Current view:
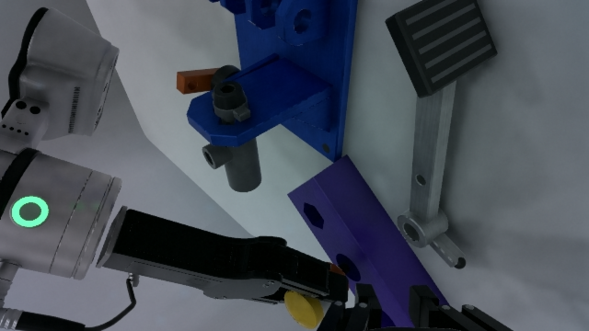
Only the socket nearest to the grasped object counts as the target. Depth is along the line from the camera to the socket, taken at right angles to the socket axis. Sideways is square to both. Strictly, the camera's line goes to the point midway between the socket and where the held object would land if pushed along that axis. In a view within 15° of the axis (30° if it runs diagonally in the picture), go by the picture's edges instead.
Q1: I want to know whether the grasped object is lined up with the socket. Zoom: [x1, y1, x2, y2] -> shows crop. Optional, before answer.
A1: [260, 201, 390, 331]
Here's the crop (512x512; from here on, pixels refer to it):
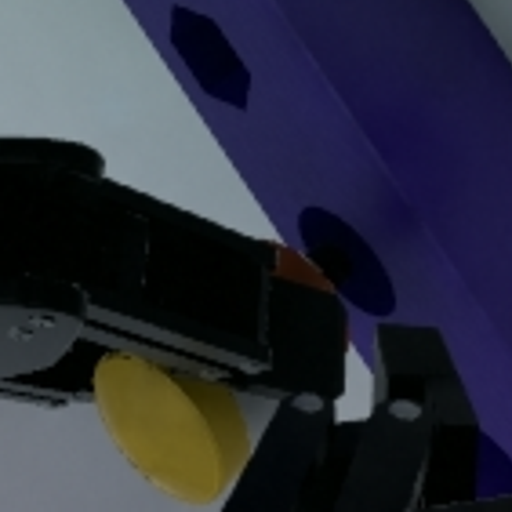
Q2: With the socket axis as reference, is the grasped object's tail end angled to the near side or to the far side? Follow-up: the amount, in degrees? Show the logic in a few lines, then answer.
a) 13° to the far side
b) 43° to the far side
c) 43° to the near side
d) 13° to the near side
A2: If it were straight, the grasped object would be seen about 66° from end-on
It's seen about 53° from end-on
Its tail end leans 66 - 53 = 13° to the near side, so its leading end points to the far side
Answer: d
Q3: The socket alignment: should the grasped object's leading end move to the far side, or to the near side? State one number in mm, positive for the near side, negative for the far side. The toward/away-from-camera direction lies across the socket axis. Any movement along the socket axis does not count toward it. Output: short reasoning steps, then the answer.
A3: Leading end at (334, 260), socket at (345, 261)
Gap along the axis ≈ 5.9 mm
Pushed straight in, it lands at (356, 241)
Its miss has a component of 21.2 px to the near side
Scale that way ≈ 2.18 px/mm
Offset = 21.2 / 2.18 = 9.7 mm
Answer: -9.7
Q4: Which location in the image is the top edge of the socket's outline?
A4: (302, 209)
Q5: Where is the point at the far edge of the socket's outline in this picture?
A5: (325, 279)
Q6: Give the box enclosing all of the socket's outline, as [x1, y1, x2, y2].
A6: [298, 206, 395, 317]
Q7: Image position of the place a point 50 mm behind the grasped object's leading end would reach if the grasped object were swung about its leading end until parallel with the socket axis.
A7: (136, 432)
